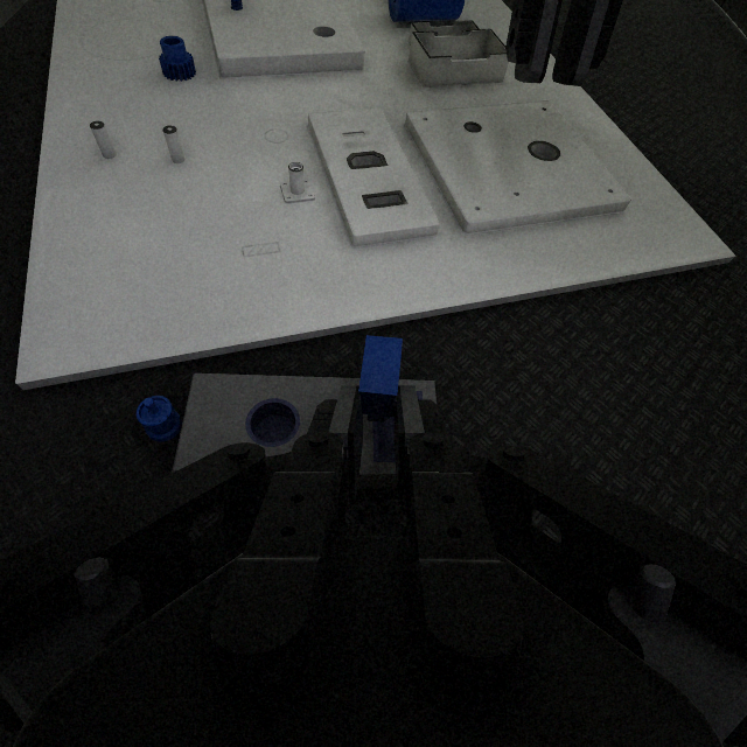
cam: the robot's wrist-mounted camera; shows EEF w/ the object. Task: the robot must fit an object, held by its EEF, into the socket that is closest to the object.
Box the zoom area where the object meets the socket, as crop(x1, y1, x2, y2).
crop(300, 330, 460, 490)
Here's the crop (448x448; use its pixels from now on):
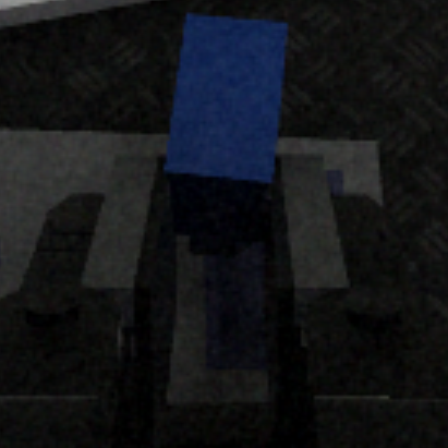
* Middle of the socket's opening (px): [277, 265]
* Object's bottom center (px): [226, 197]
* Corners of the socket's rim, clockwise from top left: [214, 182], [331, 185], [343, 353], [218, 350]
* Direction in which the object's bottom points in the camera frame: [0.01, 0.48, 0.88]
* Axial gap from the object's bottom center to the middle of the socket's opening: 2.00 cm
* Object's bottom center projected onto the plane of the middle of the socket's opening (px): [212, 263]
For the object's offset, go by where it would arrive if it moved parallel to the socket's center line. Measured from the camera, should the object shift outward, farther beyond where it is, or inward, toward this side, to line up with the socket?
Outward
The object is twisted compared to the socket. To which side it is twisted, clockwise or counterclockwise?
Clockwise
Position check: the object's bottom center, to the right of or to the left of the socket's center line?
Left
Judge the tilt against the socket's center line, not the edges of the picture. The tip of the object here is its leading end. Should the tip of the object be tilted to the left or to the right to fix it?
The tip should be tilted to the left.
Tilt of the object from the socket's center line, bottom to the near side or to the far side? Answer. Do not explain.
Far side
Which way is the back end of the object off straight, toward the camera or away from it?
Toward the camera, by 4°.
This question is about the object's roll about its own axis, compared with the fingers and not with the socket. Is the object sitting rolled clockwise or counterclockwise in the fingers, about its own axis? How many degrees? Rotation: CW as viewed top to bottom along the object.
6° clockwise
